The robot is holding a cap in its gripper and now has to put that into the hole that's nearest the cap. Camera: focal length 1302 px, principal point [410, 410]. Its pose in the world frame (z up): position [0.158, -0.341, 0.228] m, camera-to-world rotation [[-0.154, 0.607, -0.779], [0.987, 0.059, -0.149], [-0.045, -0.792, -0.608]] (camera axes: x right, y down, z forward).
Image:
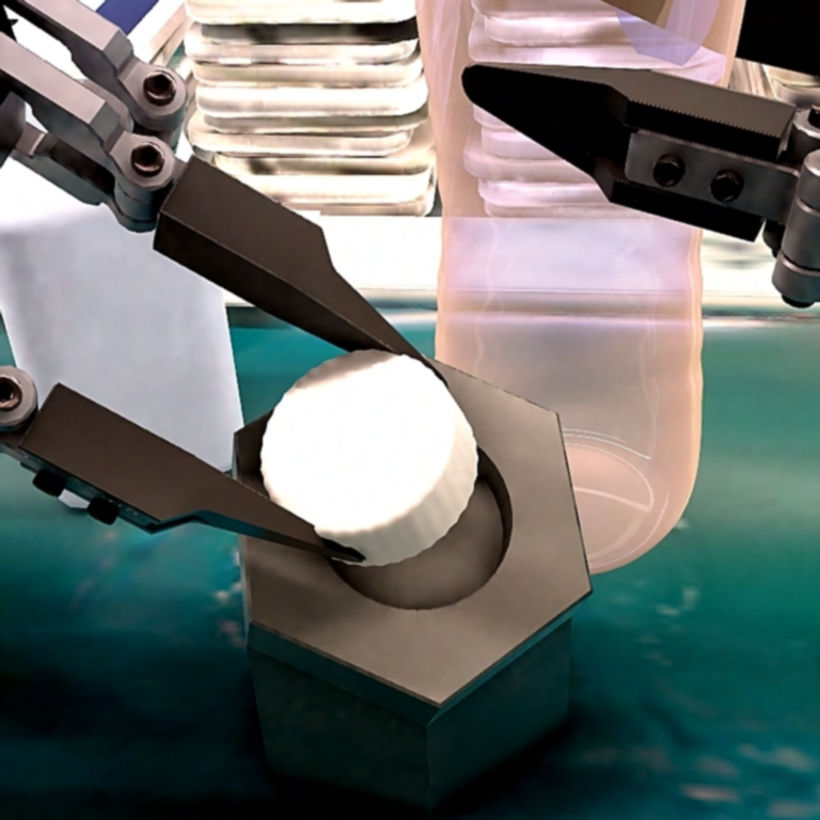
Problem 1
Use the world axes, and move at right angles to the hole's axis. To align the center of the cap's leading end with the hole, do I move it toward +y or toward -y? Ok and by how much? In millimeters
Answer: 7 mm +y

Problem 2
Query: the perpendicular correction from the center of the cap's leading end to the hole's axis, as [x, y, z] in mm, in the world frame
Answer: [1.3, 7.3, -2.7]

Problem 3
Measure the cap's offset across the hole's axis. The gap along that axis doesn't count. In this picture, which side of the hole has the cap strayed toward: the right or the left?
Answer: It has strayed toward the left.

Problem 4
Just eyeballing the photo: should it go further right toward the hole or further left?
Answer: It should go further right.

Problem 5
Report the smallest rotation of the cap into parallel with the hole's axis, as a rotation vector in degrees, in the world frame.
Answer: [-24, -1, 12]

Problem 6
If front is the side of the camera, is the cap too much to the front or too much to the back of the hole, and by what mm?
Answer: Too much to the back, 1 mm.

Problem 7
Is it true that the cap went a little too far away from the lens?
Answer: Yes
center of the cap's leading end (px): [382, 472]
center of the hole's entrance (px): [412, 511]
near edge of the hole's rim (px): [378, 603]
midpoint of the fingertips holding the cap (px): [406, 474]
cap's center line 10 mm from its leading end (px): [364, 450]
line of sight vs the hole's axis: 23 deg
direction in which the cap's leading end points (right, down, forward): [0.32, 0.45, 0.84]
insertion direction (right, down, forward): [-0.15, 0.42, 0.89]
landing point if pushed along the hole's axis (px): [375, 493]
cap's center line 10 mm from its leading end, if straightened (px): [390, 451]
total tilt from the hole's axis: 27 deg
